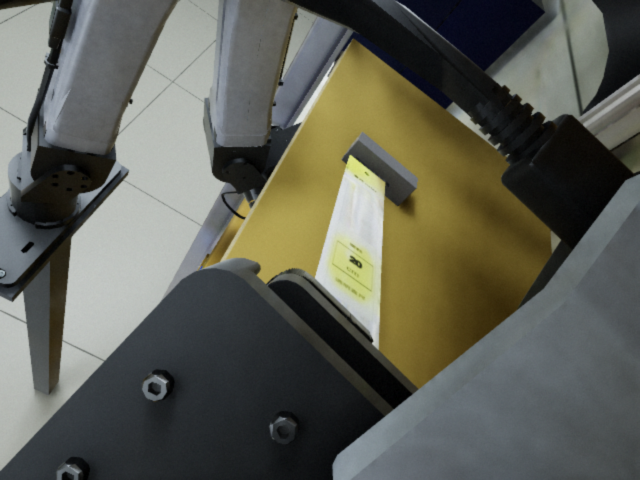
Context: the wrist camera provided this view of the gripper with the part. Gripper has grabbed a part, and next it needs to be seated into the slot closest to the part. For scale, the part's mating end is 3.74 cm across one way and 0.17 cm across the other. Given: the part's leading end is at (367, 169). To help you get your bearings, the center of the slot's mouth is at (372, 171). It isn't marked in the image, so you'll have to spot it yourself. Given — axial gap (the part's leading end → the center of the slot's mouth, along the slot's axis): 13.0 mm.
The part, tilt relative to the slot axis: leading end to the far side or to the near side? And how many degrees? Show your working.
If it were straight, the part would be seen about 22° from end-on
It's seen about 20° from end-on
Its tail end leans 22 - 20 = 2° to the near side, so its leading end points to the far side
Answer: far side, 2°
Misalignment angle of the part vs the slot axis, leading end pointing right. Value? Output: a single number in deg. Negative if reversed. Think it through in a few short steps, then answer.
Leading end at (367, 169)
50 mm back along its center line: (364, 193)
If it were straight, that would be at (357, 193)
The difference has a component of 5.9 px right
At about 1.39 px/mm, that's 5.9 / 1.39 = 4.2 mm
Its tail end leans asin(4.2 / 50) = 5° that way, so its leading end points left
Answer: -5
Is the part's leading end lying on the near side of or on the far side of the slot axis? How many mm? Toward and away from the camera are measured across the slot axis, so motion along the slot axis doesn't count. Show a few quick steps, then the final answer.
Leading end at (367, 169), slot at (372, 171)
Gap along the axis ≈ 13.0 mm
Pushed straight in, it lands at (369, 163)
Its miss has a component of 6.5 px to the near side
Scale that way ≈ 1.12 px/mm
Offset = 6.5 / 1.12 = 5.8 mm
Answer: near side, 5.8 mm
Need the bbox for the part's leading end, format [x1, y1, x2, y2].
[349, 155, 385, 182]
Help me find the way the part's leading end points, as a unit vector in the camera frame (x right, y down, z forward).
[0.15, -0.48, 0.86]
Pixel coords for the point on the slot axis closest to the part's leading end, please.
(370, 177)
